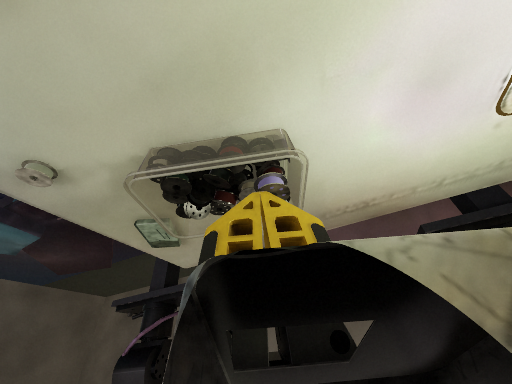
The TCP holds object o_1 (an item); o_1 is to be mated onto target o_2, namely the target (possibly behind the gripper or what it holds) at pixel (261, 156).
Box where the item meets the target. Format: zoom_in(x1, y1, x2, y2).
zoom_in(220, 110, 330, 220)
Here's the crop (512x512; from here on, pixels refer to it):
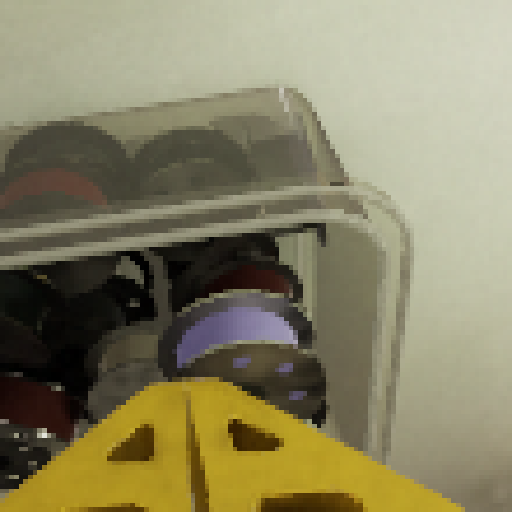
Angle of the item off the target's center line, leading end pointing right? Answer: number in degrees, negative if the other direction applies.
-1
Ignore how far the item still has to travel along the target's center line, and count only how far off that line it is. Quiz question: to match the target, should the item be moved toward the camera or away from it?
Away from it
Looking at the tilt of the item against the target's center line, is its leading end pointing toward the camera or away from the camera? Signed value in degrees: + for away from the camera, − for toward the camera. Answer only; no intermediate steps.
1
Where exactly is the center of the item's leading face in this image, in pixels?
(235, 346)
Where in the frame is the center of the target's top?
(194, 214)
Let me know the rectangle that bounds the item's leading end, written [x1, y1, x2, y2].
[157, 290, 313, 395]
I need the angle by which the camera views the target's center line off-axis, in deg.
42 degrees
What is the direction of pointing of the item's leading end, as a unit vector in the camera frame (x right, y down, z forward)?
[-0.10, -0.77, 0.63]
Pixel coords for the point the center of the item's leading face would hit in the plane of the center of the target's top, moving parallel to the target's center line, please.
(205, 180)
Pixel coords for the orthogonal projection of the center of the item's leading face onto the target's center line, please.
(220, 379)
